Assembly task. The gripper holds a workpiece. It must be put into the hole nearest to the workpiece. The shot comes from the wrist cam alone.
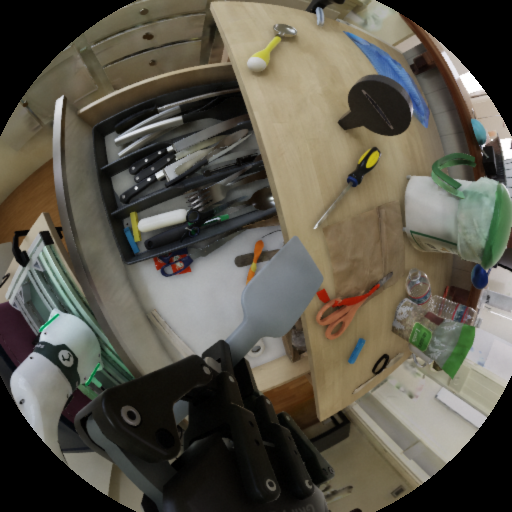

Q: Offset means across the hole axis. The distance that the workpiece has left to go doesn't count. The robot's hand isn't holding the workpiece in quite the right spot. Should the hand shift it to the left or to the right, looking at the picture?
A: It should shift it to the left.

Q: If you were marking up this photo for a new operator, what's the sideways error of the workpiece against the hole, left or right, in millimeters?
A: Right, 14 mm

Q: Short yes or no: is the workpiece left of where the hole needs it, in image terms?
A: No

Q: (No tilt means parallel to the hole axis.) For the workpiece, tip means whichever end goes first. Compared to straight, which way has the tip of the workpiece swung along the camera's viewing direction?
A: Away from the camera

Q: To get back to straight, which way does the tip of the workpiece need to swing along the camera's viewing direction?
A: Toward the camera
